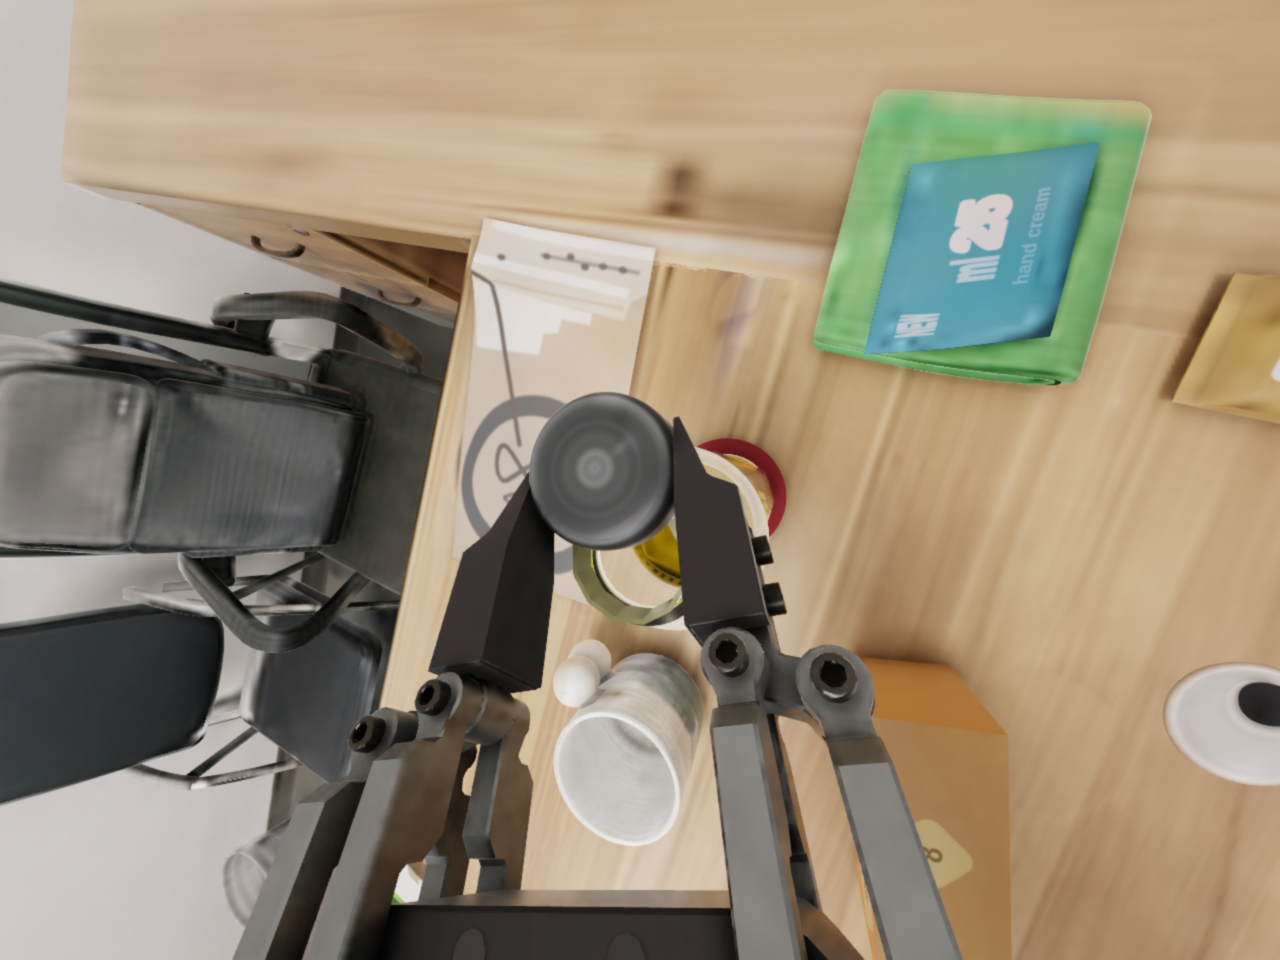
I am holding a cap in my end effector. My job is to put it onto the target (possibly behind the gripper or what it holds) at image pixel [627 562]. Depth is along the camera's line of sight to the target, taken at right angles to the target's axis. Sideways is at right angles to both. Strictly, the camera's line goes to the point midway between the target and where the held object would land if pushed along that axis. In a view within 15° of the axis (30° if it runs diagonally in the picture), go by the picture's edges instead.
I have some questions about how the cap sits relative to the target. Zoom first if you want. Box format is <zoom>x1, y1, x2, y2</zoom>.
<zoom>420, 210, 890, 680</zoom>
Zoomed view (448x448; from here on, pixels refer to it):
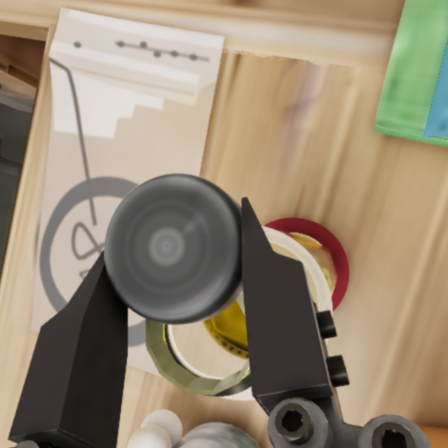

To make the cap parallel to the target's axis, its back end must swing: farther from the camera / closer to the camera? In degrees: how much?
farther, 4°

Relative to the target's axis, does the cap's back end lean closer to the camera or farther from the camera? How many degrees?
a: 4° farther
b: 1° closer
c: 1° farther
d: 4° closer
d

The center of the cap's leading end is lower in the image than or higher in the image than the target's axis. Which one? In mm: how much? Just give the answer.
higher, 24.5 mm

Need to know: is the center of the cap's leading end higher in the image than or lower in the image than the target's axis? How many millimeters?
higher, 24.5 mm

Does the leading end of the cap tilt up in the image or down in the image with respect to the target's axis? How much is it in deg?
down, 6°

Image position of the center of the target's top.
(198, 336)

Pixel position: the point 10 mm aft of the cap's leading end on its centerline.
(171, 247)

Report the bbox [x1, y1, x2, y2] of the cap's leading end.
[121, 181, 254, 322]

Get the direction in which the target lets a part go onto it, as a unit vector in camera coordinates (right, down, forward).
[0.32, -0.04, 0.95]

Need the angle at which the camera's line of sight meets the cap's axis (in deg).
21°

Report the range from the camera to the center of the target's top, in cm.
11.9 cm

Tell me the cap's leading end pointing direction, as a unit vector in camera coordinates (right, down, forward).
[0.29, 0.08, 0.95]

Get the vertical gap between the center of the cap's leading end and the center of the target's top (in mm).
2.8 mm

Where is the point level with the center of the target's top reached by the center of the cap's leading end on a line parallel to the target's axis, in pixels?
(188, 251)
